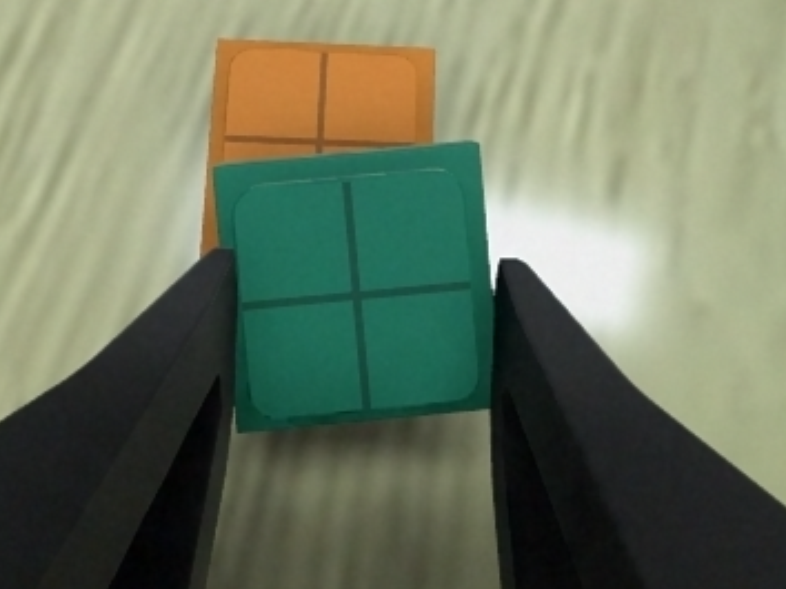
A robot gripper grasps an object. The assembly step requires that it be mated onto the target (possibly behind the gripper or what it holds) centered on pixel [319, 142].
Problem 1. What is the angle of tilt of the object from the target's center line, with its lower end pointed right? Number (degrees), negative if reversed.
1.1
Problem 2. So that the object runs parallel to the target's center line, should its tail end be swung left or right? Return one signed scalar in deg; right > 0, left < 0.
1.1
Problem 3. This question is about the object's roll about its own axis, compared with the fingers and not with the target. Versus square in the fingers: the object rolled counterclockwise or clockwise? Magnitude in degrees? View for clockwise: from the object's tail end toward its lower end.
counterclockwise, 7.5 degrees
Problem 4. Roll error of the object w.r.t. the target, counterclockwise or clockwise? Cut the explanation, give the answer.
counterclockwise
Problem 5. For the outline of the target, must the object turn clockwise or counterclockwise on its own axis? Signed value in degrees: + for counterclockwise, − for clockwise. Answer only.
-7.4
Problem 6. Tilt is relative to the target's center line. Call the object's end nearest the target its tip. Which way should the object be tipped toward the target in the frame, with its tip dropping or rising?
dropping
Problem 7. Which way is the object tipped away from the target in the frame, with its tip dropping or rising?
rising
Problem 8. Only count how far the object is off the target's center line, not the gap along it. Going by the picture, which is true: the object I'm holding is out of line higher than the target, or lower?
lower
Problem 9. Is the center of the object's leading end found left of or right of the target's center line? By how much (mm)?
right, 6 mm
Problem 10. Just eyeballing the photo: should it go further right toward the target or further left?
It should go further left.
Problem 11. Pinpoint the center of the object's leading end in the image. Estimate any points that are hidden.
(359, 275)
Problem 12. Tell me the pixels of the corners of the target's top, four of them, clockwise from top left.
(228, 44), (420, 52), (415, 244), (213, 236)
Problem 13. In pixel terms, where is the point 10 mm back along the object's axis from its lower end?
(357, 289)
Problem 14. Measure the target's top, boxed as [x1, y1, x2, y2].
[213, 44, 420, 244]
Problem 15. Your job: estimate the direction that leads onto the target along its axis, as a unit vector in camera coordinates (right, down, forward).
[-0.04, 0.24, 0.97]
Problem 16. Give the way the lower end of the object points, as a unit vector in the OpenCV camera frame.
[-0.02, -0.02, 1.00]
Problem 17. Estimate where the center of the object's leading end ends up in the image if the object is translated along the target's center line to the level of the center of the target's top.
(359, 279)
